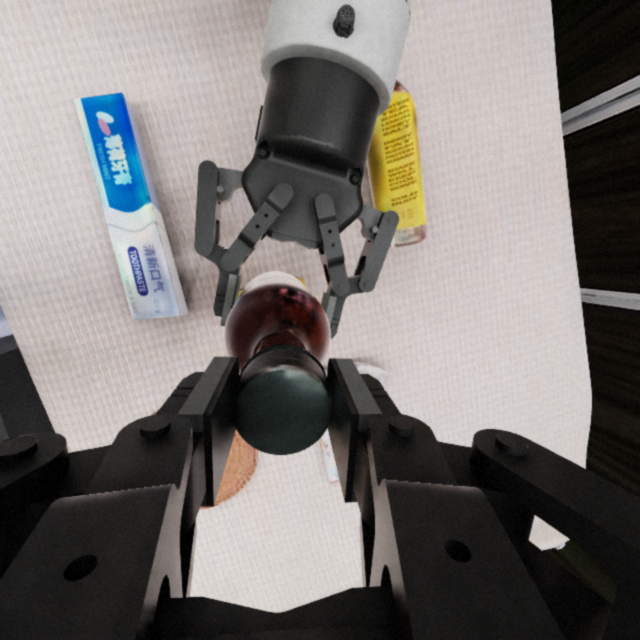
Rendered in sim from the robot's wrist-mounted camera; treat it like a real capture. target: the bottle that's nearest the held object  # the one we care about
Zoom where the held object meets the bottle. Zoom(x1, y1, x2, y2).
zoom(200, 280, 370, 450)
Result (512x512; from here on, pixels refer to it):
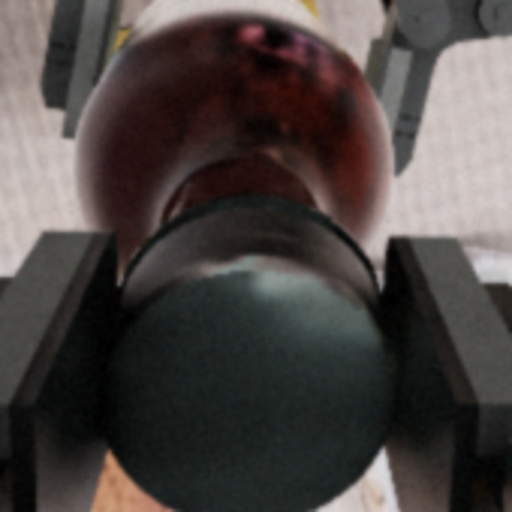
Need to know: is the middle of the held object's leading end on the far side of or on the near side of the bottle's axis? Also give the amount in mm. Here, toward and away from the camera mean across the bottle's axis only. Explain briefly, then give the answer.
Leading end at (250, 318), bottle at (244, 262)
Gap along the axis ≈ 30.6 mm
Pushed straight on, it lands at (245, 238)
Its miss has a component of 24.0 px to the near side
Scale that way ≈ 6.8 px/mm
Offset = 24.0 / 6.8 = 3.5 mm
Final answer: 3.5 mm to the near side
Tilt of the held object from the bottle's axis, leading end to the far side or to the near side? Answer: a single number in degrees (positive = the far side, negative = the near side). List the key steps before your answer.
If it were straight, the held object would be seen about 21° from end-on
It's seen about 27° from end-on
Its tail end leans 27 - 21 = 6° to the far side, so its leading end points to the near side
Final answer: -6
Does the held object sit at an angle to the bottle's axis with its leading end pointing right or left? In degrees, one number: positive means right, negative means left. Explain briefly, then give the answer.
Leading end at (250, 318)
10 mm back along its center line: (250, 364)
If it were straight, that would be at (253, 355)
The difference has a component of 3.0 px left
At about 9.91 px/mm, that's 3.0 / 9.91 = 0.3 mm
Its tail end leans asin(0.3 / 10) = 2° that way, so its leading end points right
Final answer: 2
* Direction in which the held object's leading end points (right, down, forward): [-0.10, -0.28, 0.96]
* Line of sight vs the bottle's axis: 18°
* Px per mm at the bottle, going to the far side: 6.8
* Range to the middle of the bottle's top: 14.5 cm
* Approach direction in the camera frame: [-0.13, -0.18, 0.98]
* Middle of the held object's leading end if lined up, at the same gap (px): (248, 349)
